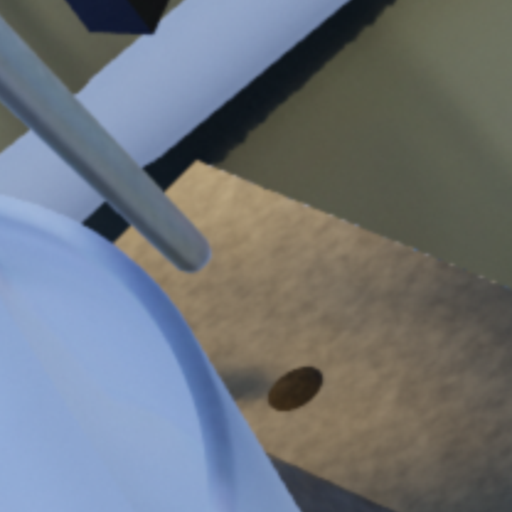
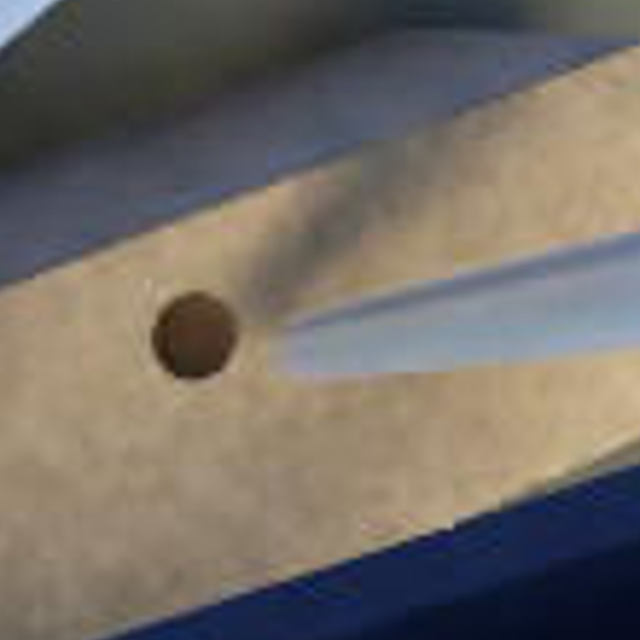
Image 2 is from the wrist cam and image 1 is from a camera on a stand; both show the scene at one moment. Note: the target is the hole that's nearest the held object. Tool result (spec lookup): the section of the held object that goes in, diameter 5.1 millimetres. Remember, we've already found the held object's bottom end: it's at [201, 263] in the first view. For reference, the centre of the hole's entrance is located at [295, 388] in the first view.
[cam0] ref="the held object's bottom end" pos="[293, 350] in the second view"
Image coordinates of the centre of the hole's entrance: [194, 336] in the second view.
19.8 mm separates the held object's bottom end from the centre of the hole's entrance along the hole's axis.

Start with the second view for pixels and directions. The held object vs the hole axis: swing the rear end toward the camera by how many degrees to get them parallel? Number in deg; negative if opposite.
-4

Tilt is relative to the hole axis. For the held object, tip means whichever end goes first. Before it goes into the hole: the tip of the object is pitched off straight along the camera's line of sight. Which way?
Away from the lens

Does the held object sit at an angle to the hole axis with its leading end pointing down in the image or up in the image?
down

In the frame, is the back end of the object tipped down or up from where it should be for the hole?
up

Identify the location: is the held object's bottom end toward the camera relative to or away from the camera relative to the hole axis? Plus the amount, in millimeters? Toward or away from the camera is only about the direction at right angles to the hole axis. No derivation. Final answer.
toward, 3 mm

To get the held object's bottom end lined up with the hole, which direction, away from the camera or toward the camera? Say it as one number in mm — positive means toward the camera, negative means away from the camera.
-3
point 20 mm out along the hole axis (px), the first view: [202, 243]
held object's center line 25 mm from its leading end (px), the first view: [45, 105]
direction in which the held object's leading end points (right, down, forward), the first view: [0.59, 0.59, 0.54]
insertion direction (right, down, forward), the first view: [0.47, 0.71, 0.53]
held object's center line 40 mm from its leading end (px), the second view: [622, 292]
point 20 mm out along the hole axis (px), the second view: [331, 367]
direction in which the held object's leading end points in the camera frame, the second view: [-0.58, 0.13, 0.80]
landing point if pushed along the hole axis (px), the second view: [160, 320]
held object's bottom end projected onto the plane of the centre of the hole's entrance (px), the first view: [294, 407]

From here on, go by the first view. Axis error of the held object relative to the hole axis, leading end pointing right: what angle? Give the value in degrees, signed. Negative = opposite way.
10

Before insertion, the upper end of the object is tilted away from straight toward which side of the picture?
Left
